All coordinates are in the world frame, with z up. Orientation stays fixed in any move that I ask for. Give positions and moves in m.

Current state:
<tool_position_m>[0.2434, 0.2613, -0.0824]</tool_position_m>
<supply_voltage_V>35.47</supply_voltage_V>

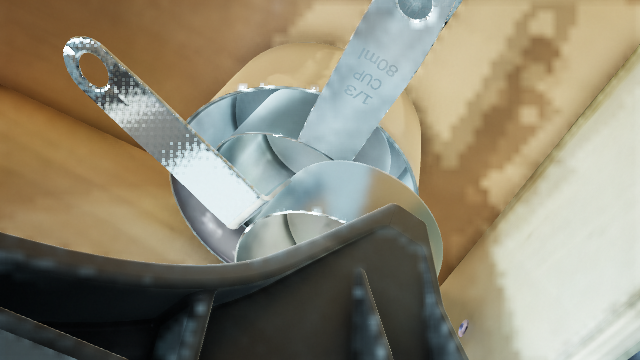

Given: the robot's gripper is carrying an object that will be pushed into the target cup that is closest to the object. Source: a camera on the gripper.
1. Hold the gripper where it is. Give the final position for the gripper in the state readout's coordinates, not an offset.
[0.2434, 0.2613, -0.0824]
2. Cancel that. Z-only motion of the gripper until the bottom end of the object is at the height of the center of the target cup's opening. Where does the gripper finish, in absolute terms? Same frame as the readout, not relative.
[0.2434, 0.2613, -0.0917]
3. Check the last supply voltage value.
35.47 V
